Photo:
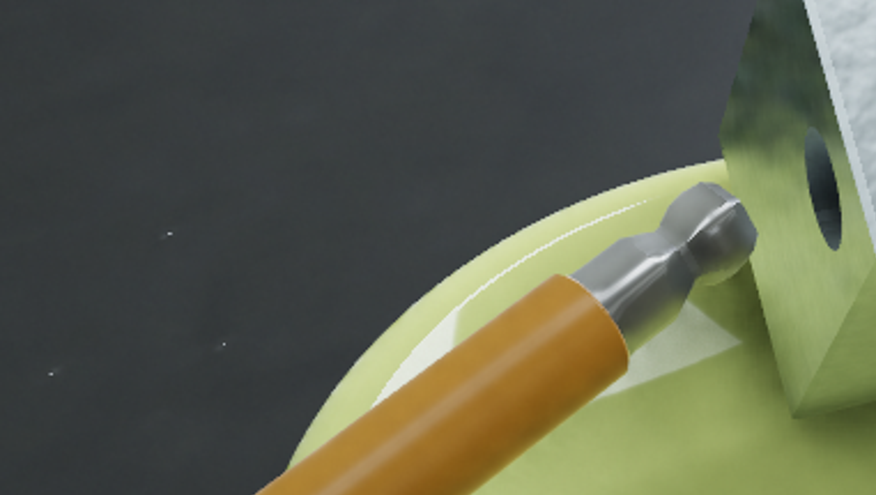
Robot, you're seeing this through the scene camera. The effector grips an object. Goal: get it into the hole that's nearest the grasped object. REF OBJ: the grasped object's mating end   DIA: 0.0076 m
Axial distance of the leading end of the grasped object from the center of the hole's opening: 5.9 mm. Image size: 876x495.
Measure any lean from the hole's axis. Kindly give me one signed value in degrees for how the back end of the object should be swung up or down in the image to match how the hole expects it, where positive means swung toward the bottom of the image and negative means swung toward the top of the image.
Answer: -24°

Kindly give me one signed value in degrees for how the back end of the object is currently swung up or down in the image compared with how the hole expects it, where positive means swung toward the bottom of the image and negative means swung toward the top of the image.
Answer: +24°

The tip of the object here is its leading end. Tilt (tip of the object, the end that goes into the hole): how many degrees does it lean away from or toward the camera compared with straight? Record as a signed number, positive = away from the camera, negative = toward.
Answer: 13°

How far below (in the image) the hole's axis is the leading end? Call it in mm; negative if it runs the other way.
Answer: 0.4

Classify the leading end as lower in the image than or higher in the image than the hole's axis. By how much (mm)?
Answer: Lower, 0.4 mm
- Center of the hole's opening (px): [822, 188]
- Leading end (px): [734, 213]
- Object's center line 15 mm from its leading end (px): [548, 354]
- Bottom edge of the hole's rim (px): [835, 251]
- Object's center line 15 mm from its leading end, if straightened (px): [499, 262]
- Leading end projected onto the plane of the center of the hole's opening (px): [823, 195]
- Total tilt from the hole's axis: 27°
